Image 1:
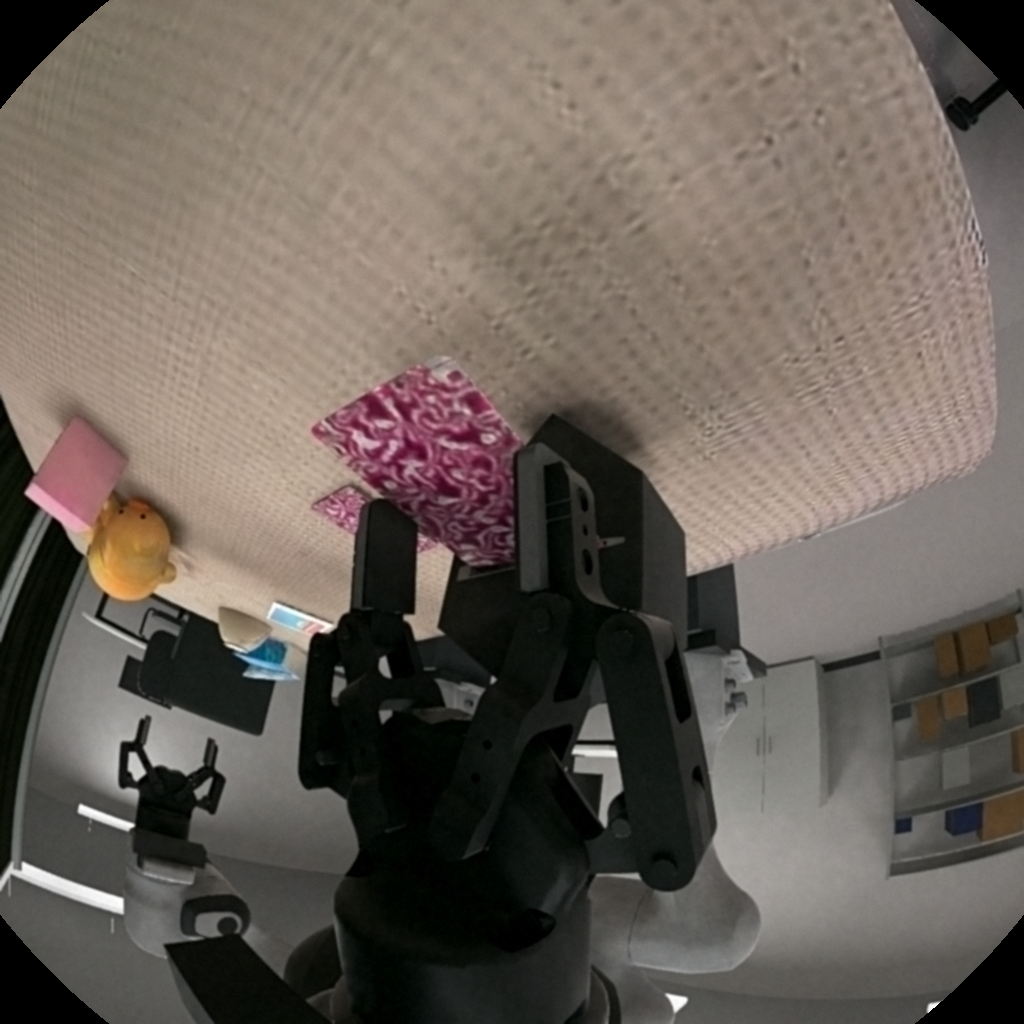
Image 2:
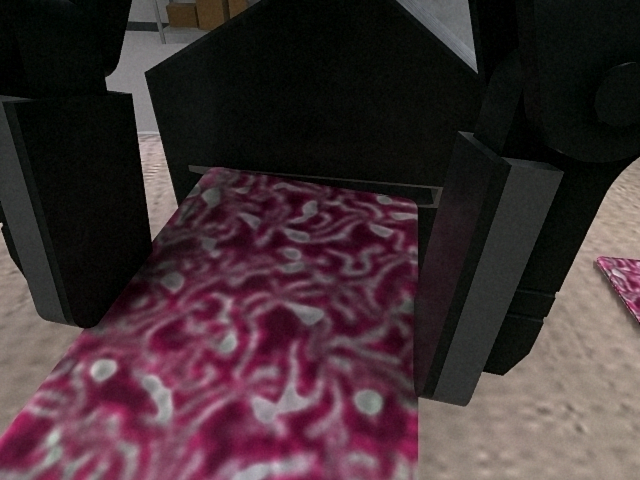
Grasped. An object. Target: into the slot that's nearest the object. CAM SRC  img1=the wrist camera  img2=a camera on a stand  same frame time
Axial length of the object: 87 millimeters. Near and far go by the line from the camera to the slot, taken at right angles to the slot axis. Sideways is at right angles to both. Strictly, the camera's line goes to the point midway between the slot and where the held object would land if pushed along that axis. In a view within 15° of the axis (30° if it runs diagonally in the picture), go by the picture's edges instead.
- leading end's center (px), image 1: (534, 558)
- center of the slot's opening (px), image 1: (531, 555)
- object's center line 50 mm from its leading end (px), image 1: (450, 478)
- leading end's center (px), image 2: (311, 182)
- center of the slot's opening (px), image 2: (321, 188)
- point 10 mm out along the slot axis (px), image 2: (316, 208)
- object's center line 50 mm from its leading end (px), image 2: (251, 343)
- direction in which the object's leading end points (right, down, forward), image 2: [0.20, -0.68, 0.70]
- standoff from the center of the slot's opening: 1.8 mm
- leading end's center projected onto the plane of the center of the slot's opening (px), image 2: (312, 179)
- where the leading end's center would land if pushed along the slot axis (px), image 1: (536, 560)

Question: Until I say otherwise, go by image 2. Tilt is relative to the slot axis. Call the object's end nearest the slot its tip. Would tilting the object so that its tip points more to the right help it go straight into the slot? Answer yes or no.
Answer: no

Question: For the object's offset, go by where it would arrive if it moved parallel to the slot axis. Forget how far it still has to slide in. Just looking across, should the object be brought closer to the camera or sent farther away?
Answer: farther away

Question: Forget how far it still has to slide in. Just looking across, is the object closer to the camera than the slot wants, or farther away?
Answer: closer

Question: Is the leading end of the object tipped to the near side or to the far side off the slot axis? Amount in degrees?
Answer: near side, 3 degrees
